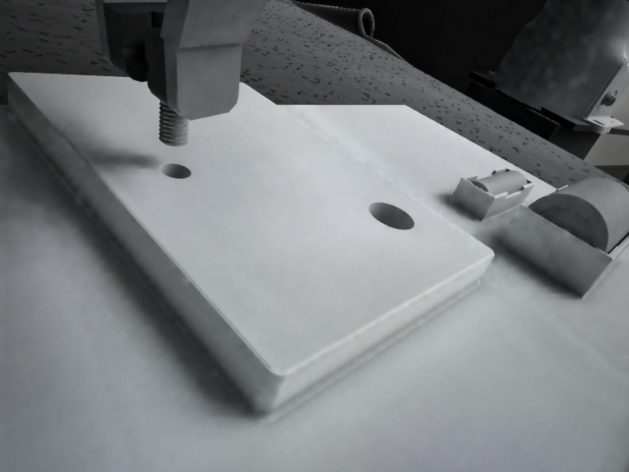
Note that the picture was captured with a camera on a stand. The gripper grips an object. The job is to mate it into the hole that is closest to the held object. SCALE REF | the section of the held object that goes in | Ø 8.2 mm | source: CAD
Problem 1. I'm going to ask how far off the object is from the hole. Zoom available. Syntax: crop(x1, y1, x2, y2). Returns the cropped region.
crop(120, 90, 230, 200)
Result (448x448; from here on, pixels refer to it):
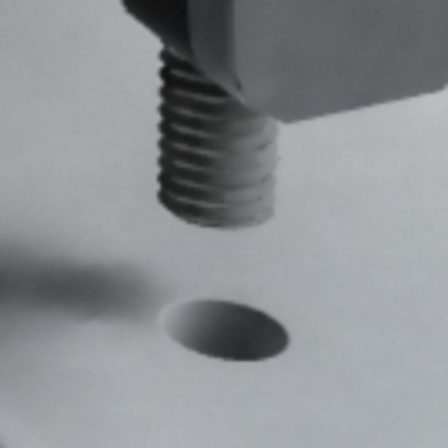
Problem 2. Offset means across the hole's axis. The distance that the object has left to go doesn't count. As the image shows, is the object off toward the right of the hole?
No
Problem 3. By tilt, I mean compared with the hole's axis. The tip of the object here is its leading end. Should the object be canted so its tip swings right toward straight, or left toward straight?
Left
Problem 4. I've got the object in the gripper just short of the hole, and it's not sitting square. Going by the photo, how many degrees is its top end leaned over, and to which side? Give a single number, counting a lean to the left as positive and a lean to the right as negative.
6°
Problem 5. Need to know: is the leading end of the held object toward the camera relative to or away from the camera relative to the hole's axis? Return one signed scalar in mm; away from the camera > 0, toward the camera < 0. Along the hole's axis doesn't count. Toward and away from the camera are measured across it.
2.2
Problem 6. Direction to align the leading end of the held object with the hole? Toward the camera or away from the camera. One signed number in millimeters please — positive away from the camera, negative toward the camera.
-2.2
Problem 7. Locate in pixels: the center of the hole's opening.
(225, 328)
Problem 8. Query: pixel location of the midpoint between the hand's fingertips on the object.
(195, 7)
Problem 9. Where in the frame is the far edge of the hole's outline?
(229, 300)
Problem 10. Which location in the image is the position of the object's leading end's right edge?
(275, 213)
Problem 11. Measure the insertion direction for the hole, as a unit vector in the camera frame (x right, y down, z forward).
[-0.30, 0.80, 0.52]
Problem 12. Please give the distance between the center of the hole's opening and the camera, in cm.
14.6 cm
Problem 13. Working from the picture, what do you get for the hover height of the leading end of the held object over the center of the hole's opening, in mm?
8.5 mm
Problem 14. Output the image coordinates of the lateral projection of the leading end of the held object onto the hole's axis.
(241, 225)
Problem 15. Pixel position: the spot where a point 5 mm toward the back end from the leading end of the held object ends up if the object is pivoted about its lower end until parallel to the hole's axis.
(226, 142)
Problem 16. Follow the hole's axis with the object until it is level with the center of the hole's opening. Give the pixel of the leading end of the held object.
(201, 309)
